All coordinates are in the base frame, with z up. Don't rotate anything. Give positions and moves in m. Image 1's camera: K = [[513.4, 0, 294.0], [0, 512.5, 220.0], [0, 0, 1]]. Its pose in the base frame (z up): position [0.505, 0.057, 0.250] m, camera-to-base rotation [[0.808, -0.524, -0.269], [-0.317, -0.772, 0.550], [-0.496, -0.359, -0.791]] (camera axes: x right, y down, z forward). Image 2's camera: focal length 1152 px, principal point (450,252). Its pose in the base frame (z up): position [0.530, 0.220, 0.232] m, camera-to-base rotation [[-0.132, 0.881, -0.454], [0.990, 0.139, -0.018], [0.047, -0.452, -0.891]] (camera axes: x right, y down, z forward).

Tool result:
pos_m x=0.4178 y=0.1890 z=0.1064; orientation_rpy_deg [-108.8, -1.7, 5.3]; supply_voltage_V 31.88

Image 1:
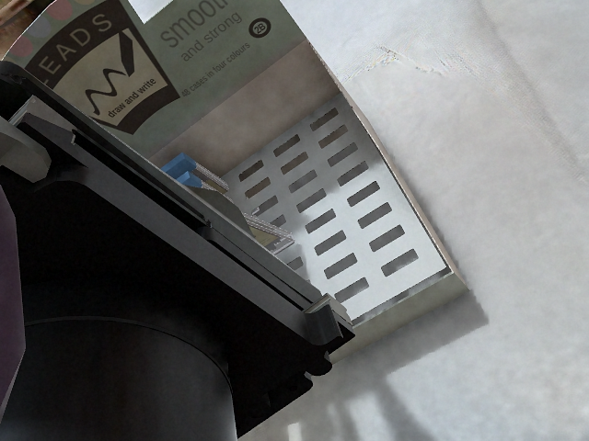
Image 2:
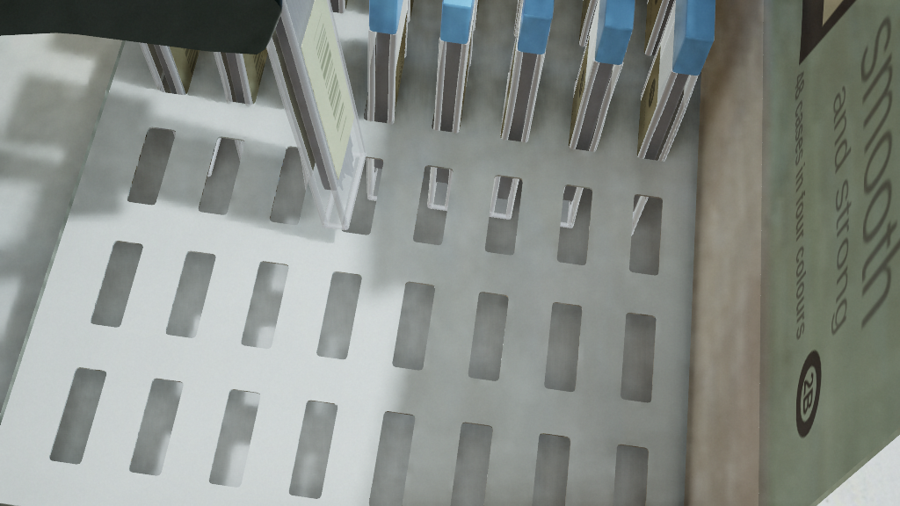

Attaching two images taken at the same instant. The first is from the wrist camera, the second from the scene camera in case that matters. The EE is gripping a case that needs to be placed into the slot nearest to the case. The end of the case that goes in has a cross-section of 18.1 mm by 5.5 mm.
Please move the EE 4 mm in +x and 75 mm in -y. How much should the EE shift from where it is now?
x=0.0040 y=-0.0750 z=0.0000
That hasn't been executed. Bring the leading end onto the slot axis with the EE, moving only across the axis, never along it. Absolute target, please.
x=0.4152 y=0.1919 z=0.1064
